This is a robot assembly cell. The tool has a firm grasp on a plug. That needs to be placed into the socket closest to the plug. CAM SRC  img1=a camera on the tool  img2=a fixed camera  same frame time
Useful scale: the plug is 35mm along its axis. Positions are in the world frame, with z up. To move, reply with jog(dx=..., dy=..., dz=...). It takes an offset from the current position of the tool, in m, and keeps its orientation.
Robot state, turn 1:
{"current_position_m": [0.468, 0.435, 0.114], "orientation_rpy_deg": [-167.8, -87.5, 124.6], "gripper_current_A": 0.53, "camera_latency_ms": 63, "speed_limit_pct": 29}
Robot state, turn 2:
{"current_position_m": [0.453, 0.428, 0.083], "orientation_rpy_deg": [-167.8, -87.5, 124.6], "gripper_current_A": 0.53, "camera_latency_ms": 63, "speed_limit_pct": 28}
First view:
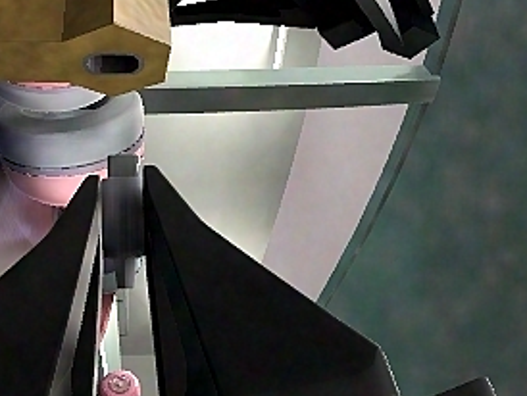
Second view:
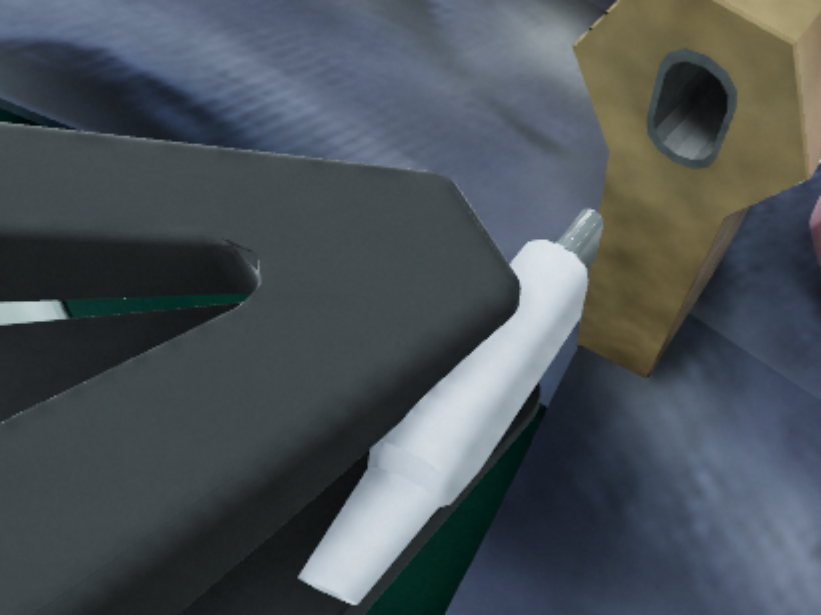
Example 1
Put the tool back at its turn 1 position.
jog(dx=0.015, dy=0.007, dz=0.031)
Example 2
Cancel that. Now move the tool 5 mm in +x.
jog(dx=0.005, dy=0.000, dz=0.000)
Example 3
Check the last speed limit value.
28%
